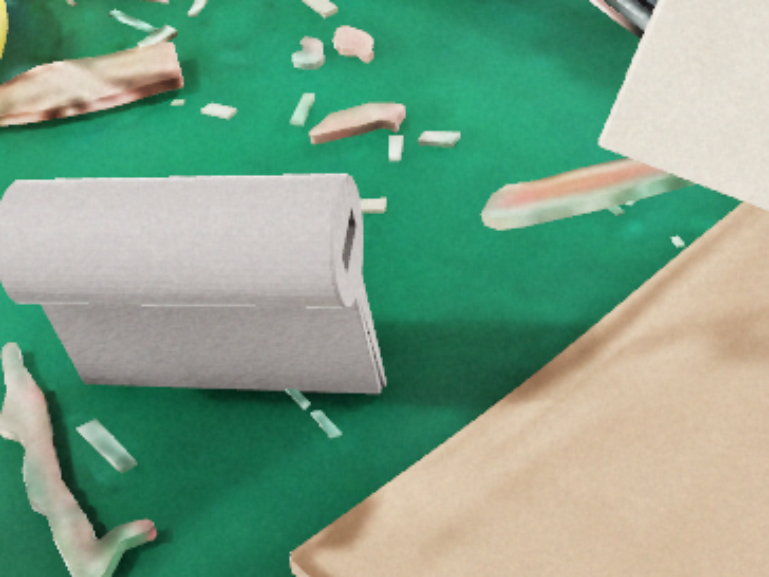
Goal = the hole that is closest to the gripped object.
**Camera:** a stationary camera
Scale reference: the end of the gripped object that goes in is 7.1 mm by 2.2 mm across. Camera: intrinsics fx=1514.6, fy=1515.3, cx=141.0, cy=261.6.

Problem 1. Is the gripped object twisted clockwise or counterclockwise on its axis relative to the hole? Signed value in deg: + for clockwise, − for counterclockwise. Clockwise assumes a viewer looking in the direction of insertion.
9

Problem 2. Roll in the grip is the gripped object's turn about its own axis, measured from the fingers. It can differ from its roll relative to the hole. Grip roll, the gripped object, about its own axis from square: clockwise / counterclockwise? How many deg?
Counterclockwise, 10°

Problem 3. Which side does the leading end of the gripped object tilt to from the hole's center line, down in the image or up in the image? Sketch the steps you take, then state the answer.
Leading end at (483, 214)
20 mm back along its center line: (642, 176)
If it were straight, that would be at (649, 212)
The difference has a component of 36.2 px up in the image
At about 8.21 px/mm, that's 36.2 / 8.21 = 4.4 mm
Its rear end leans asin(4.4 / 20) = 13° that way, so its leading end points down in the image
=> Down

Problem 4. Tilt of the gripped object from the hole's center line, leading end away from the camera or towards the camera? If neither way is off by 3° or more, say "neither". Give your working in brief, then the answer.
If it were straight, the gripped object would be seen about 82° from end-on
It's seen about 75° from end-on
Its rear end leans 82 - 75 = 7° towards the camera, so its leading end points away from the camera
=> Away
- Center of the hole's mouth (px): (349, 241)
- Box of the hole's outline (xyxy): [341, 206, 356, 276]
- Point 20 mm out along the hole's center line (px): (503, 240)
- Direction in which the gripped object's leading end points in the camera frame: [-0.86, 0.22, 0.46]
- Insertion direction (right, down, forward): [-0.94, 0.00, 0.35]
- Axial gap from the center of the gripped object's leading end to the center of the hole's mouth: 17.8 mm
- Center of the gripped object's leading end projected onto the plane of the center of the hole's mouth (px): (346, 215)
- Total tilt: 15°
